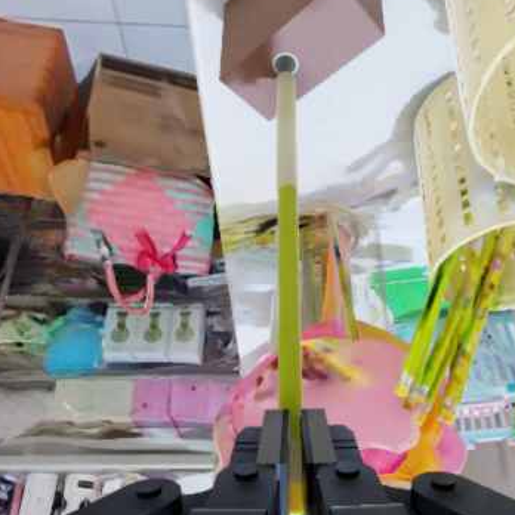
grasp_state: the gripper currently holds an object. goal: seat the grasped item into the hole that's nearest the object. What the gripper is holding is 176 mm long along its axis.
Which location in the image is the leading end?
[285, 77]
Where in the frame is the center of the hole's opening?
[285, 64]
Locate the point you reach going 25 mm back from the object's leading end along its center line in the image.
[286, 119]
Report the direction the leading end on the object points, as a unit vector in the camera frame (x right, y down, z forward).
[-0.03, -0.88, 0.47]
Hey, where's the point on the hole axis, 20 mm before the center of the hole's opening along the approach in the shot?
[285, 100]
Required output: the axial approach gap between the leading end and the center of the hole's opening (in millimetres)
3.1
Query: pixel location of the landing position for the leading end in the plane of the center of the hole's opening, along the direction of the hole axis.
[285, 71]
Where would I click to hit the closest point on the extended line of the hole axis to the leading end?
[285, 70]
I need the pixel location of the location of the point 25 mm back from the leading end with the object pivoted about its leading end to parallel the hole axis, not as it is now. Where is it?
[285, 122]
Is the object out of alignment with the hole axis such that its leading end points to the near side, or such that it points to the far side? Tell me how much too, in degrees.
4 deg to the far side
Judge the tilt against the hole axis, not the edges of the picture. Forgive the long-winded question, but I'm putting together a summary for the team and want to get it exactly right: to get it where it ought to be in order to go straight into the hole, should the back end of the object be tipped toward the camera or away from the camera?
Away
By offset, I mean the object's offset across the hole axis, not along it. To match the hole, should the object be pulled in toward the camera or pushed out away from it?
Pulled in
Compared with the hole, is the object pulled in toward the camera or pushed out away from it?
Pushed out
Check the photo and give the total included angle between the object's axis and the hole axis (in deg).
4
